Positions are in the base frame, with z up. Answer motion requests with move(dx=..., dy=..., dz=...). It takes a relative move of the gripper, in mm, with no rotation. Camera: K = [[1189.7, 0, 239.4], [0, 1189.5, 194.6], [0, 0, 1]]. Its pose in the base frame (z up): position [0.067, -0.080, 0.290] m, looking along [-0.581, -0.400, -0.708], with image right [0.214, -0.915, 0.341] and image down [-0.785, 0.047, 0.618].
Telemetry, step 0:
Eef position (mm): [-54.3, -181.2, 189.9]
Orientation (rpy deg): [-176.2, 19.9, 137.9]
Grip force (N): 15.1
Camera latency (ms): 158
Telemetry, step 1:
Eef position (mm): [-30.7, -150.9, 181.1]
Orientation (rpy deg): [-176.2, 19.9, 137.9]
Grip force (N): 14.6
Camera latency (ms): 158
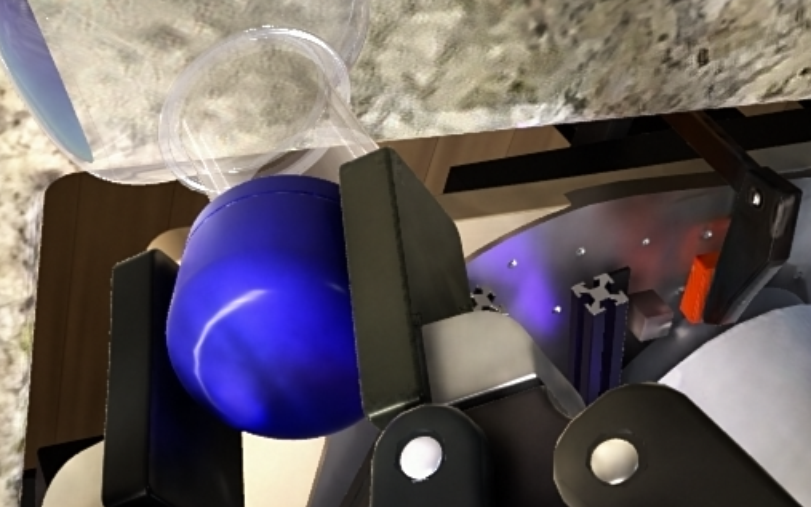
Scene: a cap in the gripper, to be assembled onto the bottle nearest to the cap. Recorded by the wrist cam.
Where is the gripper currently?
[-30.7, -150.9, 181.1]
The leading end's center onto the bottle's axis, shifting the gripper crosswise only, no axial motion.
move(dx=1.6, dy=-6.8, dz=0.0)
